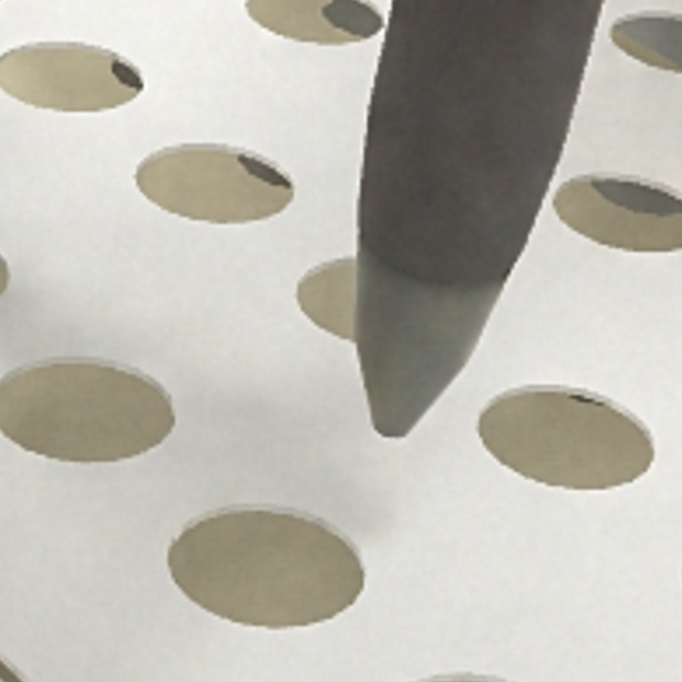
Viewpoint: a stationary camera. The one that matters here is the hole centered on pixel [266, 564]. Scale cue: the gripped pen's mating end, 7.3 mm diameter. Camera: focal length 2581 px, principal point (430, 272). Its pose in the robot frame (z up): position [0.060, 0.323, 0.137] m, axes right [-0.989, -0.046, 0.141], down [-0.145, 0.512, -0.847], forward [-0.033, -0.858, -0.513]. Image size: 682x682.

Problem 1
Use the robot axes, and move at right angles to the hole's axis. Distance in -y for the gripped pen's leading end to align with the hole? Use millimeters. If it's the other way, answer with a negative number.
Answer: -4

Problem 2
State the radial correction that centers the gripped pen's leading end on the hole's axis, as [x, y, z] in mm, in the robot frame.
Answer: [6.1, 3.6, 0.0]

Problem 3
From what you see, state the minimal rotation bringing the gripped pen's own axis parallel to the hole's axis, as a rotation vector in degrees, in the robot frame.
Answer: [7, 3, 0]

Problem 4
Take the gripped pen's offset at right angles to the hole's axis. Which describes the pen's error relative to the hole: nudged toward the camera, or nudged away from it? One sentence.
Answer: It's nudged away from the camera.

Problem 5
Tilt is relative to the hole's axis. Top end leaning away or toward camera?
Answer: toward

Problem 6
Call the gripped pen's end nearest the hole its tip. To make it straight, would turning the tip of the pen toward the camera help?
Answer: Yes

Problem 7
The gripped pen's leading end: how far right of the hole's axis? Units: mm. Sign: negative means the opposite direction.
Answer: +6

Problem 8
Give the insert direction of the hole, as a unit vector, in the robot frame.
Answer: [0.00, 0.00, -1.00]

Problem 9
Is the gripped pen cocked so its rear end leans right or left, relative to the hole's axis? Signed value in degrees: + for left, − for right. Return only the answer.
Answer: -3

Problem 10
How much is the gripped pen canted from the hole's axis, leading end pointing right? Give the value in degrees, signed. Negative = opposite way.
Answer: -3

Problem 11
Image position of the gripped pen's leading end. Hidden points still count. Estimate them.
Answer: (391, 424)

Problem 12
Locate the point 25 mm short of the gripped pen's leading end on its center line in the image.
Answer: (477, 82)

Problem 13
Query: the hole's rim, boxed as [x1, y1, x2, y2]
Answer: [167, 504, 365, 627]

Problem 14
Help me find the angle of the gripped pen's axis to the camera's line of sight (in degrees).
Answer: 49°

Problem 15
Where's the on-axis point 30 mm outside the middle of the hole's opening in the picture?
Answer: (327, 124)

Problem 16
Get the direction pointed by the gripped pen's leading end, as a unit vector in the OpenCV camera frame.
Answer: [-0.19, 0.77, 0.61]

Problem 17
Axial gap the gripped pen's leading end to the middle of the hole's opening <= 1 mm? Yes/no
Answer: no

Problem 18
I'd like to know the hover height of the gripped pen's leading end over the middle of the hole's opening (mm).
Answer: 9 mm

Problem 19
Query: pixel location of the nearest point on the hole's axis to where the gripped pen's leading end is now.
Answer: (283, 444)

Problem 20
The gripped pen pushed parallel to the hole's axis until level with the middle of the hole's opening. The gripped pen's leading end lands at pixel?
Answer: (372, 542)
